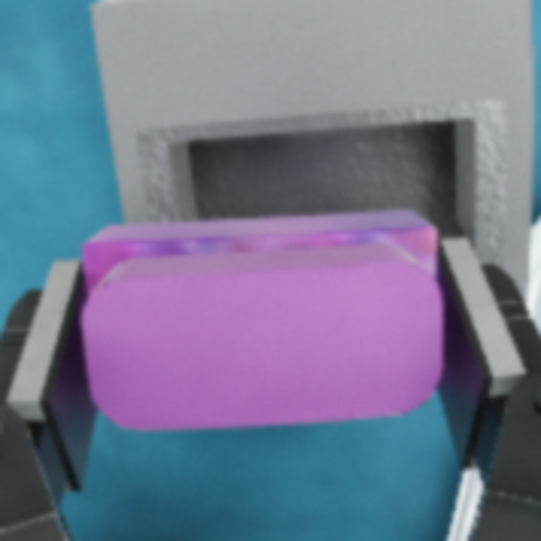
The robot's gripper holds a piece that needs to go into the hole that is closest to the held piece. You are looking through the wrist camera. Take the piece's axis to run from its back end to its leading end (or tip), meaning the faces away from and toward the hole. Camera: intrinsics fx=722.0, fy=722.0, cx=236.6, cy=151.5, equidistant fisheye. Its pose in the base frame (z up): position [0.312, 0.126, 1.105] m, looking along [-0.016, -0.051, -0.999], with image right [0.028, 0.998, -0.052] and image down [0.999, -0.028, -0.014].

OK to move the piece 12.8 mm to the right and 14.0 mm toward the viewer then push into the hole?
Not yet. Tilt the piece's back end 4 degrees to the left and 14 degrees away from the viewer, pivoting on its leading end. Twist it 3 degrees anticlockwise, as seen from its back end. Then make that move, and guide it straight in.
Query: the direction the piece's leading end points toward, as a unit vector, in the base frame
[-0.07, -0.04, -1.00]
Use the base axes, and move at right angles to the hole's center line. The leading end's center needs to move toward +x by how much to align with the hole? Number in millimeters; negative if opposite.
-12.8
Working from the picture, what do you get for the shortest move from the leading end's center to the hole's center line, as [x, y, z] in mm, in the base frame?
[-12.8, 13.2, 4.8]
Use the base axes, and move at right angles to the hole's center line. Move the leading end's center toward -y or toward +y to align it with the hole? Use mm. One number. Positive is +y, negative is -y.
13.2
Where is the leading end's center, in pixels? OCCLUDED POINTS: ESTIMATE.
(263, 292)
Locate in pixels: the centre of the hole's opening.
(327, 204)
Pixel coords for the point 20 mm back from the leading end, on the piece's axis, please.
(266, 321)
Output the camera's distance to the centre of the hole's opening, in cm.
15.2 cm
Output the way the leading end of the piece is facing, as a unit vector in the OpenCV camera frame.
[0.01, -0.06, 1.00]
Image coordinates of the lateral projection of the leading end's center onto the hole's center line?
(329, 230)
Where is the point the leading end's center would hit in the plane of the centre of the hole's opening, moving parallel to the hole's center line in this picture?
(266, 263)
